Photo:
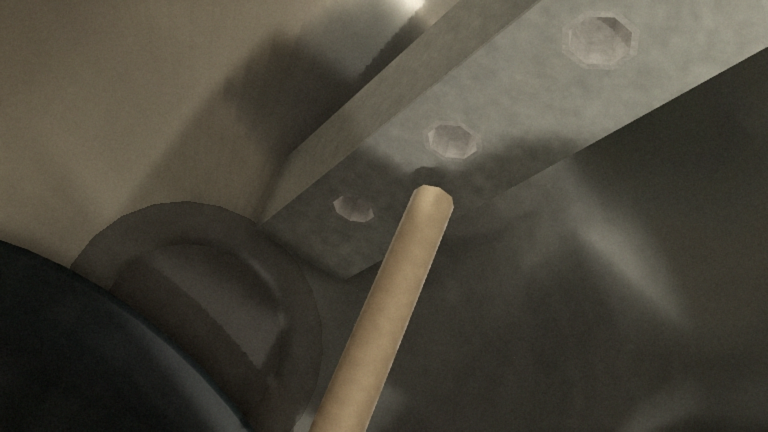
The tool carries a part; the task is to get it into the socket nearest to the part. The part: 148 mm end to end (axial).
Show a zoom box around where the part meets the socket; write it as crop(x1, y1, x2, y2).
crop(310, 100, 530, 320)
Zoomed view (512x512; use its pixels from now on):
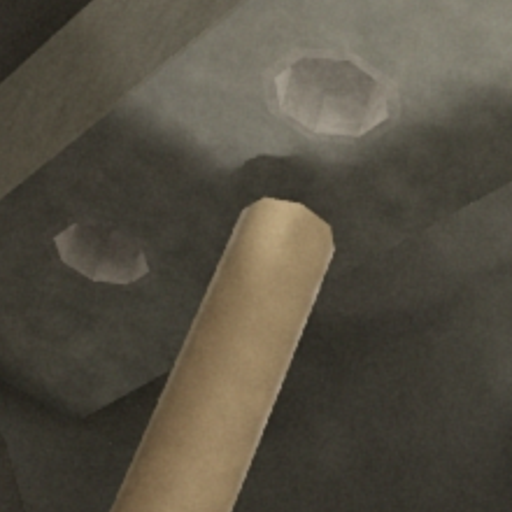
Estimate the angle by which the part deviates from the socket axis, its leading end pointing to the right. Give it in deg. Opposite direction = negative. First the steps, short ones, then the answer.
Leading end at [288, 230]
30 mm back along its center line: [193, 458]
If it were straight, that would be at [220, 464]
The difference has a component of 28.0 px to the left
At about 10.04 px/mm, that's 28.0 / 10.04 = 2.8 mm
Its tail end leans asin(2.8 / 30) = 5° that way, so its leading end points to the right
=> +5
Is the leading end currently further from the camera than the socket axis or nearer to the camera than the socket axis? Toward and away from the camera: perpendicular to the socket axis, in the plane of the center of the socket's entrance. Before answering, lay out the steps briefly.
Leading end at [288, 230], socket at [331, 97]
Gap along the axis ≈ 15.9 mm
Pushed straight in, it lands at [319, 122]
Its miss has a component of 26.8 px further from the camera
Scale that way ≈ 5.73 px/mm
Offset = 26.8 / 5.73 = 4.7 mm
=> Further
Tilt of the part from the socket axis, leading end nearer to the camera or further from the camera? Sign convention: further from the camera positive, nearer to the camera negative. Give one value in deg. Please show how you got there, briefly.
Leading end at [288, 230]
30 mm back along its center line: [193, 458]
If it were straight, that would be at [220, 464]
The difference has a component of 2.4 px further from the camera
At about 4.7 px/mm, that's 2.4 / 4.7 = 0.5 mm
Its tail end leans asin(0.5 / 30) = 1° that way, so its leading end points nearer to the camera
=> -1
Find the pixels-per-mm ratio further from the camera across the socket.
5.8
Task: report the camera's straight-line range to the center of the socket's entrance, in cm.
19.3 cm
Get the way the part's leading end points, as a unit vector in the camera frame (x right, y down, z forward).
[0.35, -0.77, 0.53]
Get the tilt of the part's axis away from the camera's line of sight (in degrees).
55°
